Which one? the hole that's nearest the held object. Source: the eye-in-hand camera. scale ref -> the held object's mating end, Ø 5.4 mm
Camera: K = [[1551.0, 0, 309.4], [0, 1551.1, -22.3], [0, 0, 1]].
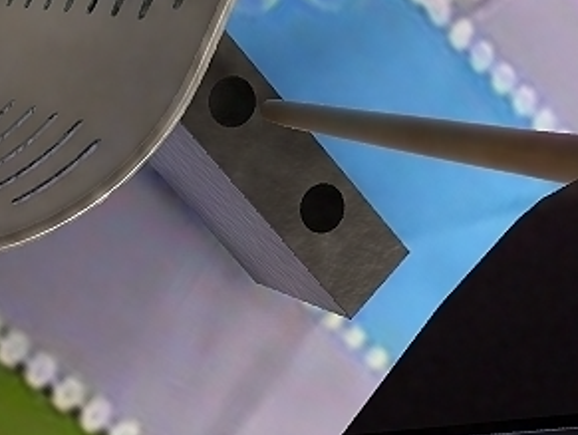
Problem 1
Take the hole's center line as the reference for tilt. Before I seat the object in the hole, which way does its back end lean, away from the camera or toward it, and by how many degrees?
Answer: Toward the camera, by 9 degrees.

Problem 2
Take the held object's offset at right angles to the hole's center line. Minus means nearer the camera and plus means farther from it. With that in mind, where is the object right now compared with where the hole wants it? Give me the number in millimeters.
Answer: +7 mm

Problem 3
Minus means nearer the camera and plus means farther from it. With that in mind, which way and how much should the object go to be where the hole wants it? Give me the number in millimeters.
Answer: -7 mm

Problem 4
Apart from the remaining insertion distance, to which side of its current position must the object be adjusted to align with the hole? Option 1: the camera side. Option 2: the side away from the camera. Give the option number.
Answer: 1
